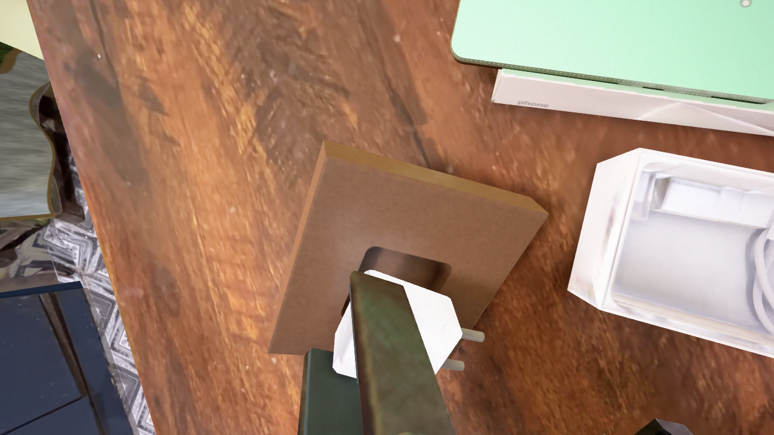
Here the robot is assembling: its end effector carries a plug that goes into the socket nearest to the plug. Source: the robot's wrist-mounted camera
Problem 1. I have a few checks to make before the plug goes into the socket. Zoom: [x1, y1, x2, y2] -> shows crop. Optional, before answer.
[250, 180, 480, 410]
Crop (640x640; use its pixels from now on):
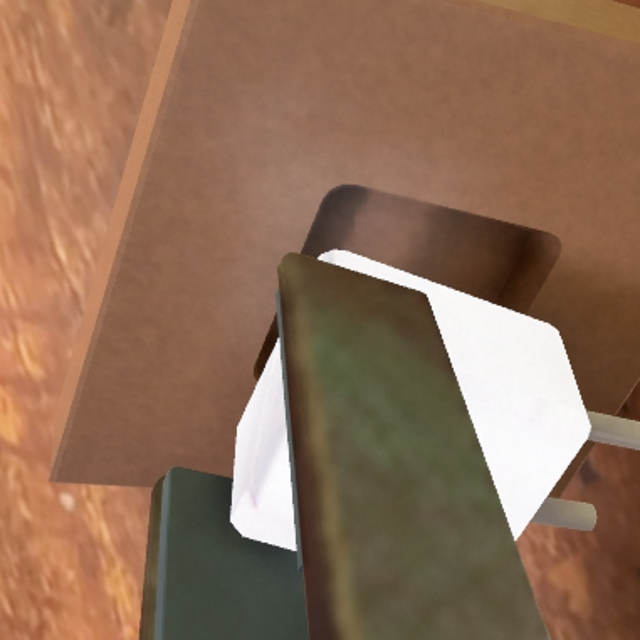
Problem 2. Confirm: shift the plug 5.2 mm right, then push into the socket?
Not yet. Swing the plug's tail end 6.9 degrees right and 6.0 degrees to the far side, pivoting on its leading end. Roll it 2.2 degrees counterclockwise, as seen from its tail end. Then make that move, and push it straight in.
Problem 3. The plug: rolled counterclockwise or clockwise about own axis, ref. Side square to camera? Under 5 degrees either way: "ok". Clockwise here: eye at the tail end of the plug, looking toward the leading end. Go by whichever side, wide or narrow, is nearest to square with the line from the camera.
Clockwise
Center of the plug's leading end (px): (395, 380)
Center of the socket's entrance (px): (406, 311)
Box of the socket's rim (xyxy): [242, 181, 576, 414]
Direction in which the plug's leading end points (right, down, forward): [-0.06, -0.48, 0.88]
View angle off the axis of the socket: 46.7 degrees
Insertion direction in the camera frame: [-0.20, -0.53, 0.82]
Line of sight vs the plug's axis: 44.8 degrees
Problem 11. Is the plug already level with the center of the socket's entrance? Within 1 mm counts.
No
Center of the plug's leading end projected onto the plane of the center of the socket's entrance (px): (378, 318)
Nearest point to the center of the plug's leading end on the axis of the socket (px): (425, 372)
